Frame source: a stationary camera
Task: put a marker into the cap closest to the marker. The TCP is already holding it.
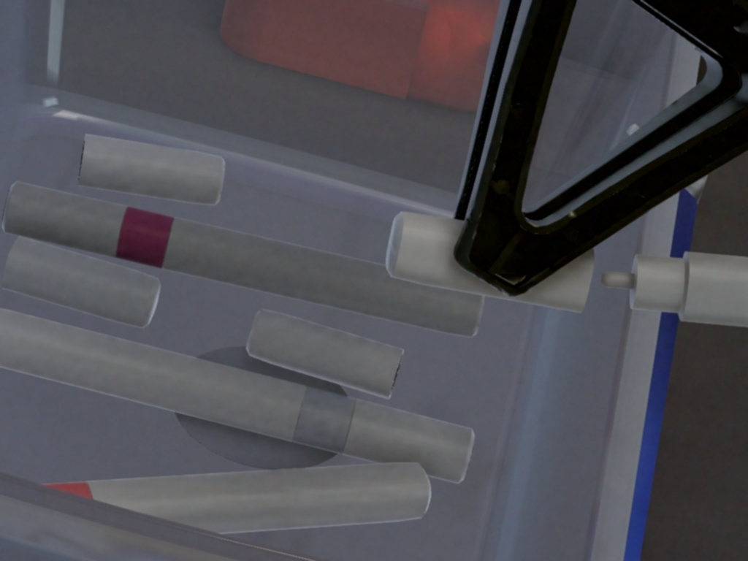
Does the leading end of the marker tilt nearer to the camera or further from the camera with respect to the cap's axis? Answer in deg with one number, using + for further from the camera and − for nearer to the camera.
5

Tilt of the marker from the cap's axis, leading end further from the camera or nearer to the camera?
Further

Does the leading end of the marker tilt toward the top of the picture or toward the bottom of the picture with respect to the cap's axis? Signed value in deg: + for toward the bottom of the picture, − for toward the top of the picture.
5

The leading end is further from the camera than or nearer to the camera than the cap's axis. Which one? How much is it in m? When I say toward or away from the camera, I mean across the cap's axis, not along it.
Nearer, 0.0001 m
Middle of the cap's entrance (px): [585, 278]
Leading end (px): [600, 278]
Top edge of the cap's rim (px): [590, 248]
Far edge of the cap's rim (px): [579, 277]
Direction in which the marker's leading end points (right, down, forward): [-1.00, -0.09, -0.03]
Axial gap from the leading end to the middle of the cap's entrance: 0.0029 m
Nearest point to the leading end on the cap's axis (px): [600, 280]
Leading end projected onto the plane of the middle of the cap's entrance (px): [585, 276]
